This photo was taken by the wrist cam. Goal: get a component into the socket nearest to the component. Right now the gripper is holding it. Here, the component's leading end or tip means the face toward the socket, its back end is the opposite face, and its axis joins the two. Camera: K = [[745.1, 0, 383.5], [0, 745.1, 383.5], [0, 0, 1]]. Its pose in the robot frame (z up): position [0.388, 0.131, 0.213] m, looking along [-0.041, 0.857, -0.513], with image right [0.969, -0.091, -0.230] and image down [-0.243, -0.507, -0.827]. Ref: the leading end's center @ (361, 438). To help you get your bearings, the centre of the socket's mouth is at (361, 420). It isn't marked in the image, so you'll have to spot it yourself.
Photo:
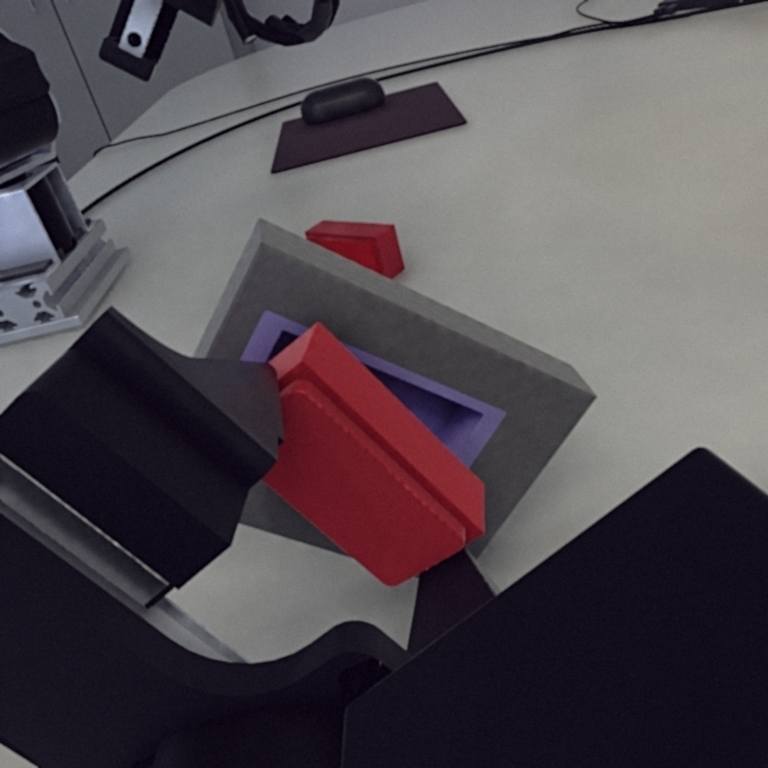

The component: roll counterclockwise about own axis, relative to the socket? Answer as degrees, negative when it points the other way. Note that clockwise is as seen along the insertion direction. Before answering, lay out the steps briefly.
Across its leading end, its midline runs from (275, 356) to (440, 511)
Matched to the socket, that would run from (253, 381) to (463, 491)
So it's rolled about 18° clockwise
=> -18
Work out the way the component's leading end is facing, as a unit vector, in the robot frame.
[0.20, 0.98, -0.03]
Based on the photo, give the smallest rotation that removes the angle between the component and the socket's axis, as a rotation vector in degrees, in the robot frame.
[2, 0, 16]
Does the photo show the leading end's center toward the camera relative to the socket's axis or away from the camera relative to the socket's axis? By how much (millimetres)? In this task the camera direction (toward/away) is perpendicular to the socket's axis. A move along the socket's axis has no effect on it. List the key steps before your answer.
Leading end at (361, 438), socket at (361, 420)
Gap along the axis ≈ 14.0 mm
Pushed straight in, it lands at (354, 410)
Its miss has a component of 10.7 px toward the camera
Scale that way ≈ 2.99 px/mm
Offset = 10.7 / 2.99 = 3.6 mm
=> Toward, 3.6 mm
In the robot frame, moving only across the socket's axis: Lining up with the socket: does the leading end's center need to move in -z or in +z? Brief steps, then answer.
Move right ≈ 1.1 mm, along [1.00, 0.08, -0.03]
Move away from the camera ≈ 3.6 mm, along [-0.03, 0.00, -1.00]
z: 1.1 × -0.03 + 3.6 × -1.0 = -3.6 mm
=> -z
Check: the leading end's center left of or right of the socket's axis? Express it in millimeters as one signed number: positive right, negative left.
-1.1
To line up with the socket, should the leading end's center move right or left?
Right
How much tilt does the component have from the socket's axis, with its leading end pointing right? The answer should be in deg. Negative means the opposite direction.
16
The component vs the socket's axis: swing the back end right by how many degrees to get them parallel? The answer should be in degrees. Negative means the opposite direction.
16
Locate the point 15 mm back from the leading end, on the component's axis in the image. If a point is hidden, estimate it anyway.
(353, 473)
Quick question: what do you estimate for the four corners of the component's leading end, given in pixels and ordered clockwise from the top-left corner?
(234, 390), (318, 320), (484, 484), (398, 537)
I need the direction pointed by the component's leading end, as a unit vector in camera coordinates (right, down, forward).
[0.11, -0.52, 0.85]
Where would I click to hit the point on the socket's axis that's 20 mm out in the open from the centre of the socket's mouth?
(372, 460)
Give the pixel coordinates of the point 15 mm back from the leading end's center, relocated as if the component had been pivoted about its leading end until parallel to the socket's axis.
(370, 471)
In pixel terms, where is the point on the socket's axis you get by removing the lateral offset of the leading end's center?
(368, 448)
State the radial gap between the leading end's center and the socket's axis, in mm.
3.7 mm
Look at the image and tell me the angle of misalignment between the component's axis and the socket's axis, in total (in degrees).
16°
